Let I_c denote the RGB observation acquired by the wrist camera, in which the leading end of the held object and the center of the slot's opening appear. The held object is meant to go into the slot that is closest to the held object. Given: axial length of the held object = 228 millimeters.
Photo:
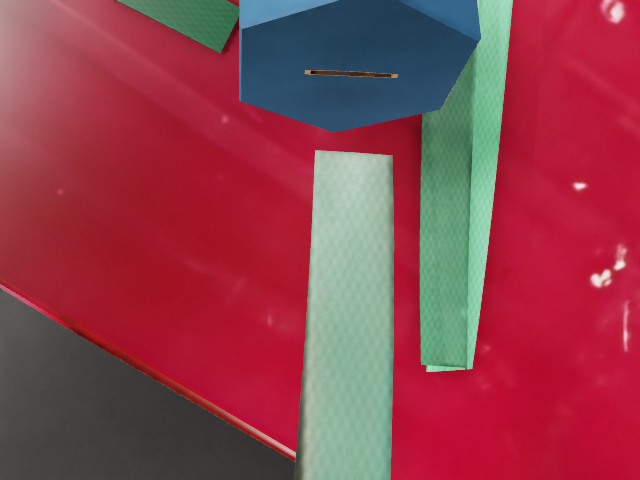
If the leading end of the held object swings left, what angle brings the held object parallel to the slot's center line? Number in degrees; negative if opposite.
5
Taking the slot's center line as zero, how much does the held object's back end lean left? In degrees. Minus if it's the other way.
5
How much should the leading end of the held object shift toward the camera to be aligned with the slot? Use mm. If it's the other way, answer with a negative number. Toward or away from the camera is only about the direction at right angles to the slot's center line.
1.7
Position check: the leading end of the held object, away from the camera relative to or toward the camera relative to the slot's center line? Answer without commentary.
away
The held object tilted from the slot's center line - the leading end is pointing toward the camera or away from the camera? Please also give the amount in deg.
away, 6°
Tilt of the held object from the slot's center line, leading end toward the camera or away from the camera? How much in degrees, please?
away, 6°
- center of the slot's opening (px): [351, 73]
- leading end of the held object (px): [354, 151]
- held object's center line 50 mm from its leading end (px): [338, 397]
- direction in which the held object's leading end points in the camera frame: [0.08, -0.91, 0.41]
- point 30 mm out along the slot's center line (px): [357, 206]
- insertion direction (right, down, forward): [-0.02, -0.95, 0.32]
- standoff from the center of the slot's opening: 17.1 mm
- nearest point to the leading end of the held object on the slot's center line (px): [354, 147]
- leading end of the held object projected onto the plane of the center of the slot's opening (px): [351, 78]
